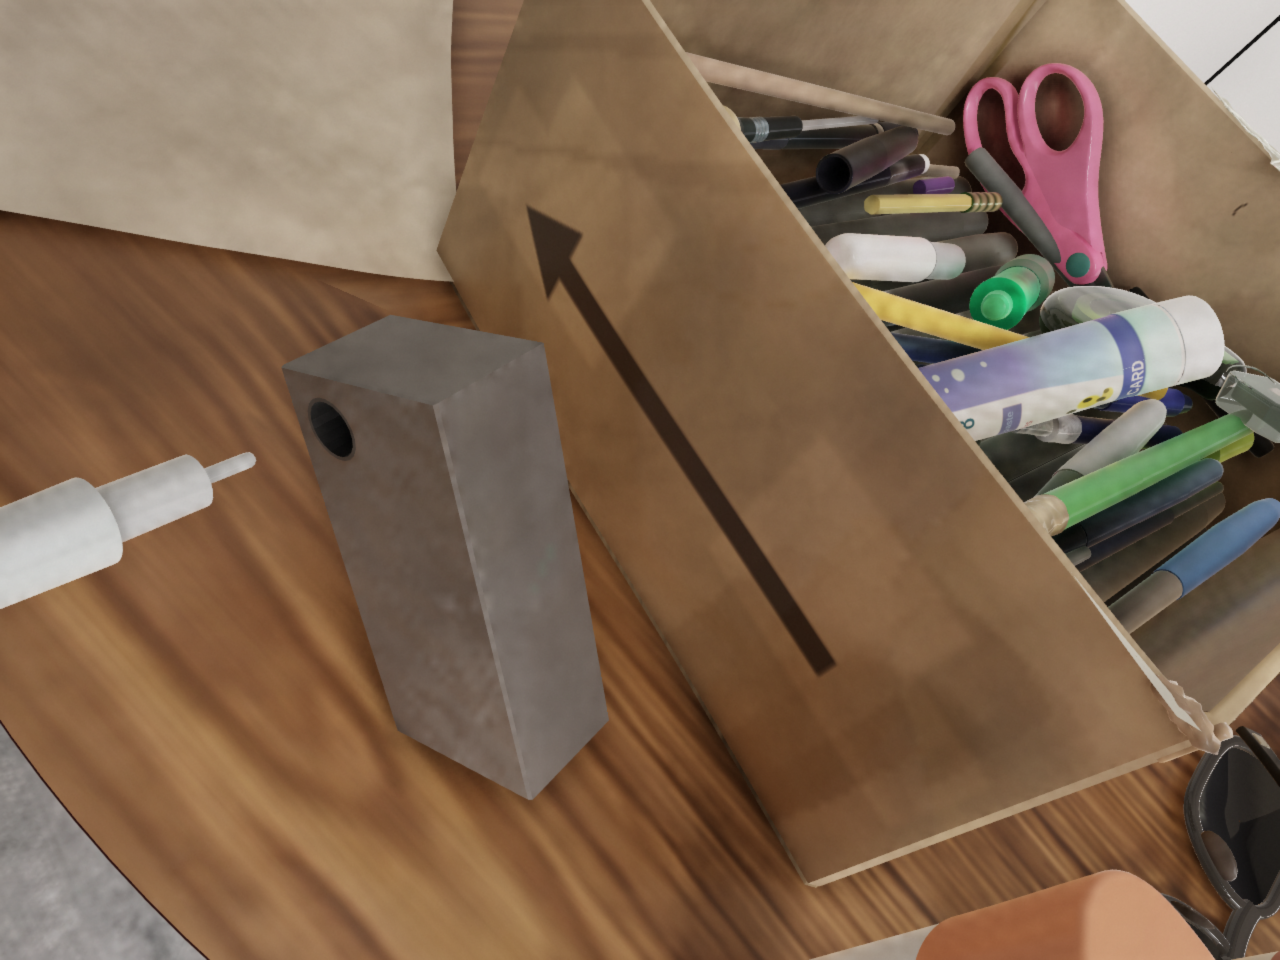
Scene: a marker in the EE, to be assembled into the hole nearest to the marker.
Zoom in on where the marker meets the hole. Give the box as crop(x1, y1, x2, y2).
crop(30, 360, 370, 700)
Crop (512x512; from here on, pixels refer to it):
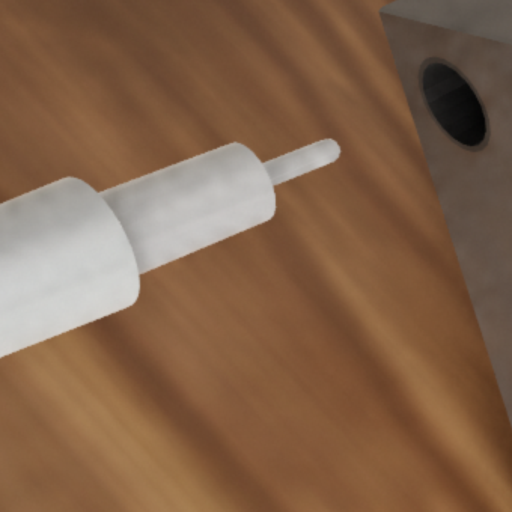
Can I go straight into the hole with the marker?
No. Swing the marker's tail end 5.7° toward the bottom of the picture and 4.0° away from the viewer, pivoting on its leading end. Shift the marker 2 mm toward the bottom of the picture and 3 mm toward the viewer. Then push it straight in.
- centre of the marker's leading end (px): [337, 146]
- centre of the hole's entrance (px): [453, 104]
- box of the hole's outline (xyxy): [422, 62, 485, 146]
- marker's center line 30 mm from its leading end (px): [44, 263]
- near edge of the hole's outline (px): [475, 93]
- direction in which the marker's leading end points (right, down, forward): [0.58, -0.36, 0.73]
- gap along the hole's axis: 12 mm
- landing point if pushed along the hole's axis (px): [432, 96]
